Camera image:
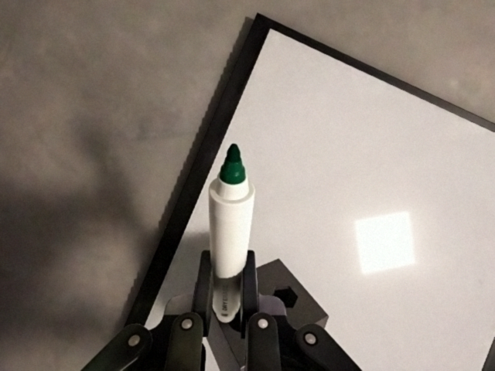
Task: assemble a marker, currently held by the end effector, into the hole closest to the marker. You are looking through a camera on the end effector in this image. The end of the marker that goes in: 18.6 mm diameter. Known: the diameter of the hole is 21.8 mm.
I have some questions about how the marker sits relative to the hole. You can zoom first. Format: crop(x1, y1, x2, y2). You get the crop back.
crop(140, 210, 280, 350)
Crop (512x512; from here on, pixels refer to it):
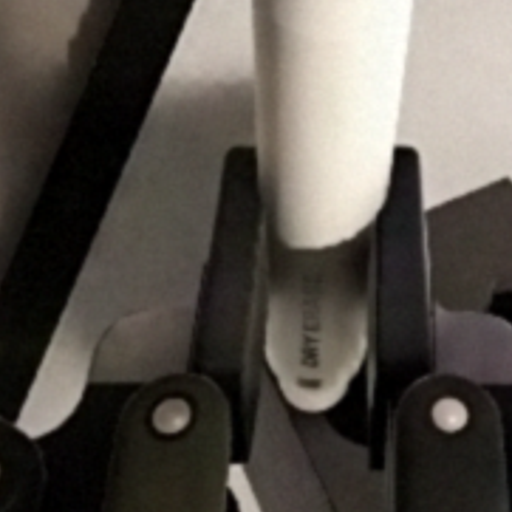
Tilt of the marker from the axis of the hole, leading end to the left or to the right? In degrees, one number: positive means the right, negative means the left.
-1
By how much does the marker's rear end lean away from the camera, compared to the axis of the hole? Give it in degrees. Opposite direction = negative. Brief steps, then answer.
If it were straight, the marker would be seen about 33° from end-on
It's seen about 23° from end-on
Its rear end leans 33 - 23 = 10° nearer to the camera, so its leading end points further from the camera
=> -10
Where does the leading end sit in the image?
(314, 376)
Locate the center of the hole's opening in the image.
(376, 390)
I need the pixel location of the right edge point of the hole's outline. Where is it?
(433, 393)
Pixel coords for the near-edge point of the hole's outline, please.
(374, 447)
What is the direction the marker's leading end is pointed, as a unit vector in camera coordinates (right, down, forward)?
[-0.07, 0.75, 0.65]
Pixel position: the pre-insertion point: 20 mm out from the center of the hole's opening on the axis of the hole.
(381, 323)
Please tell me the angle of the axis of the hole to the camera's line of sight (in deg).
32°
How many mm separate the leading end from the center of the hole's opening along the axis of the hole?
3.7 mm
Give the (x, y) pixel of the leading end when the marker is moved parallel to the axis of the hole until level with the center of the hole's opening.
(314, 388)
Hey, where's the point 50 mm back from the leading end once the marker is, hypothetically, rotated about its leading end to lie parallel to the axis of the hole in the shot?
(320, 186)
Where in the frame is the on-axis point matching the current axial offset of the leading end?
(377, 378)
